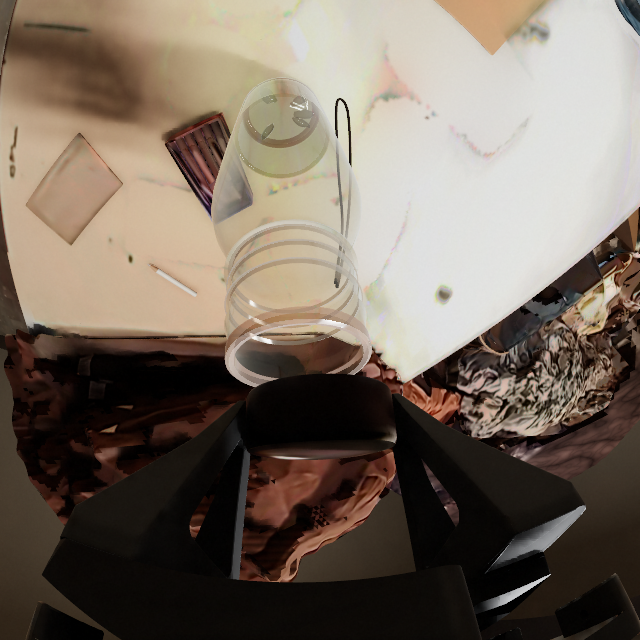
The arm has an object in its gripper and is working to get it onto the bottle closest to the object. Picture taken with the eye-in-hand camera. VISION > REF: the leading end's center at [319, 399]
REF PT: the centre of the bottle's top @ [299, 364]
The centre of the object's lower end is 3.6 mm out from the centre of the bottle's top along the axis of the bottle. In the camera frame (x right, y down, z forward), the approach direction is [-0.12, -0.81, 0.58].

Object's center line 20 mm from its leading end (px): [321, 452]
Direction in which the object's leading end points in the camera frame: [-0.05, -0.85, 0.52]
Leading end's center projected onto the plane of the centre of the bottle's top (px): [317, 390]
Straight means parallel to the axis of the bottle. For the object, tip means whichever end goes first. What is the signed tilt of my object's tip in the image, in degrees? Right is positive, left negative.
4.2°
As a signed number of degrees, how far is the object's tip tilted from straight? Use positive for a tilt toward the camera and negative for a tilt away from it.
+4.2°
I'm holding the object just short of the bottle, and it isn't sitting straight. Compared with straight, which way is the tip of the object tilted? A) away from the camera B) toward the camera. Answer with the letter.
B
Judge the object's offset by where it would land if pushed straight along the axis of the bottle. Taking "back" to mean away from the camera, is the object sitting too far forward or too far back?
too far back
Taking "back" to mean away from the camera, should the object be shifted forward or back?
forward
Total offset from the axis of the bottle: 23.9 mm
